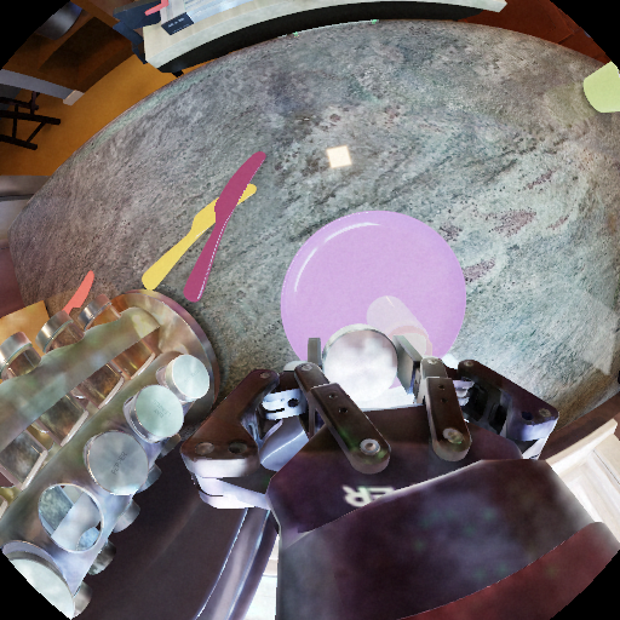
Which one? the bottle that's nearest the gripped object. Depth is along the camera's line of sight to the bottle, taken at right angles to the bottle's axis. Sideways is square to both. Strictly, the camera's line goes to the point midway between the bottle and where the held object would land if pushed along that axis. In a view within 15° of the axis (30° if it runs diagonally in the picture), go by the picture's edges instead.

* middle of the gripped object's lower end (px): (357, 359)
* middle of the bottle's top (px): (408, 354)
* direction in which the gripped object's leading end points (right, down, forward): [0.01, -0.13, 0.99]
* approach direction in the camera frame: [0.07, -0.31, 0.95]
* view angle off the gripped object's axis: 20 degrees
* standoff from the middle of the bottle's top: 27.0 mm
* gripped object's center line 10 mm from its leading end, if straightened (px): (359, 367)
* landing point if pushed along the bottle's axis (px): (354, 341)

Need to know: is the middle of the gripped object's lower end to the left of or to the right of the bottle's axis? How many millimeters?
left, 32.8 mm

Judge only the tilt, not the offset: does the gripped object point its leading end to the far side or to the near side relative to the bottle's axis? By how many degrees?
far side, 8 degrees

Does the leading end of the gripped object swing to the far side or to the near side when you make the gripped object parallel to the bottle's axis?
near side

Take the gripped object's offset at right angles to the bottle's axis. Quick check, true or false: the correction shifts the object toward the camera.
False

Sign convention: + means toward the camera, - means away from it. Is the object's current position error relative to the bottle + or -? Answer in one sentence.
The error is +.

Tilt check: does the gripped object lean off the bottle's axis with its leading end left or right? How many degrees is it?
left, 8 degrees
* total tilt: 12 degrees
